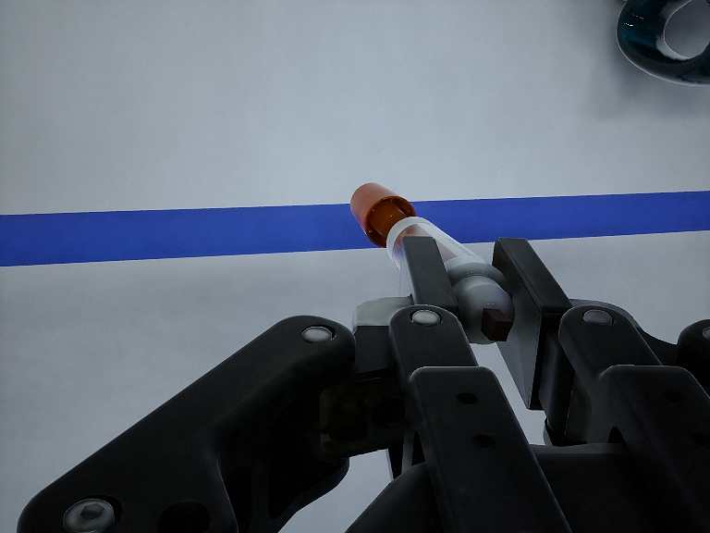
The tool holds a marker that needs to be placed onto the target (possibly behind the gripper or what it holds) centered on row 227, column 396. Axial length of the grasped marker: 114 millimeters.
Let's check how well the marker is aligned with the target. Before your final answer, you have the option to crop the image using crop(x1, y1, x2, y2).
crop(360, 170, 460, 270)
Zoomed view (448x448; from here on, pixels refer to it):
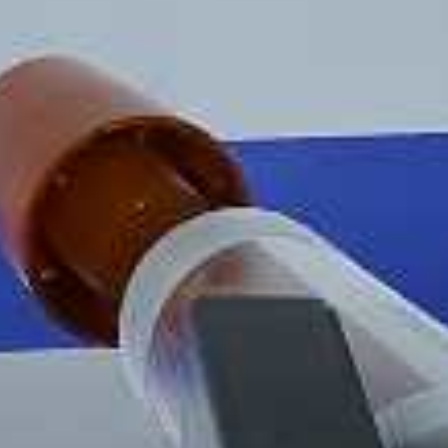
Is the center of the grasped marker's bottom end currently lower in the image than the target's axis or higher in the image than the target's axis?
Lower
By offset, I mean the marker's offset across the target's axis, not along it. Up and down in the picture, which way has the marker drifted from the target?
Down
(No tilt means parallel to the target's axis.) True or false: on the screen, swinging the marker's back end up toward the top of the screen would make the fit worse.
True
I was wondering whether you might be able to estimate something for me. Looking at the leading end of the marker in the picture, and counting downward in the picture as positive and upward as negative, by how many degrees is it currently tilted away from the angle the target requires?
+12°
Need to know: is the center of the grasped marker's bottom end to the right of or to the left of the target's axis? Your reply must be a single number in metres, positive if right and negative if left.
0.0044
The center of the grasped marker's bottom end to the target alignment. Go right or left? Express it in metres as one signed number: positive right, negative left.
-0.0044
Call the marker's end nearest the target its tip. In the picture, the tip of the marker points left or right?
right
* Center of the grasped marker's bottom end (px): [238, 328]
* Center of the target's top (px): [162, 257]
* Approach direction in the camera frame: [-0.28, -0.36, 0.89]
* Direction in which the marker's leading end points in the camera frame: [-0.06, -0.17, 0.98]
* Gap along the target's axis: 0.0043 m
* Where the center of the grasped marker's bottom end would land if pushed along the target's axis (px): [218, 308]
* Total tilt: 18°
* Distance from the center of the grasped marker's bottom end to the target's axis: 0.0063 m
